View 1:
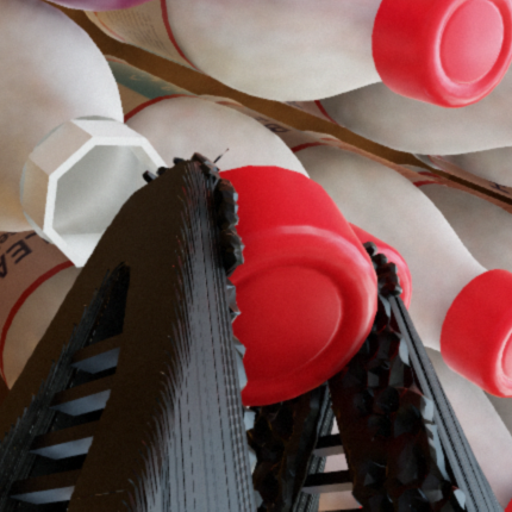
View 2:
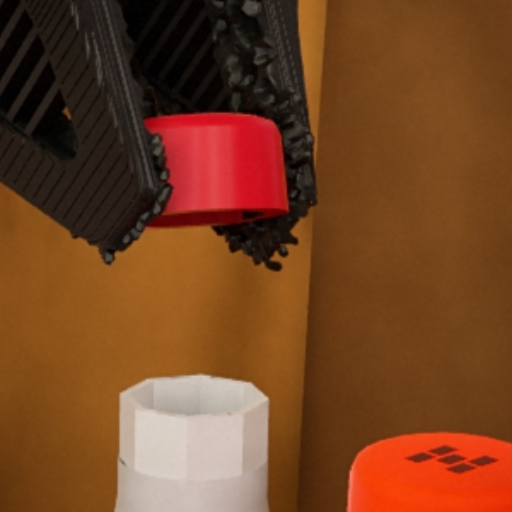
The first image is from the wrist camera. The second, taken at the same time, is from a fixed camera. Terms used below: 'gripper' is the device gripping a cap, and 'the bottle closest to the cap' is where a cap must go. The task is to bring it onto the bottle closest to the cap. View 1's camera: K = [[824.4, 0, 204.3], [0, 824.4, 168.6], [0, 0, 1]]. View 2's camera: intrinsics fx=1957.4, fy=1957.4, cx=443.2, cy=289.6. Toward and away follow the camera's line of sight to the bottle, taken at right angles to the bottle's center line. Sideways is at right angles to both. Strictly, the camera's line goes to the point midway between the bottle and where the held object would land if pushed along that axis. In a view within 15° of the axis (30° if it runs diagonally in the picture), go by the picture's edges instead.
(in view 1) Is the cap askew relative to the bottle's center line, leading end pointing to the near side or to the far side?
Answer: far side
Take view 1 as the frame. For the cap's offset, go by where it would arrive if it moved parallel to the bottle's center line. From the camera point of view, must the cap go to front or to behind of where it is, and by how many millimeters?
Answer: To front, 3.4 mm
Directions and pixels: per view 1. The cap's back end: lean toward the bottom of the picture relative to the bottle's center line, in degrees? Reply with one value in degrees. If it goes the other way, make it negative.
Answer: +18
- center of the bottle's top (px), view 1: (111, 202)
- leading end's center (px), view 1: (242, 258)
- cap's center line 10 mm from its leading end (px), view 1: (264, 304)
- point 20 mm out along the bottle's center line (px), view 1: (166, 247)
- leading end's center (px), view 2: (195, 219)
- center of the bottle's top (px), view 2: (194, 396)
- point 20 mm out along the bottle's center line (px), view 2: (197, 277)
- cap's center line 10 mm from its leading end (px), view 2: (190, 155)
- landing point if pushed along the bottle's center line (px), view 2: (191, 407)
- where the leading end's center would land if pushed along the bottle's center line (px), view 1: (144, 187)
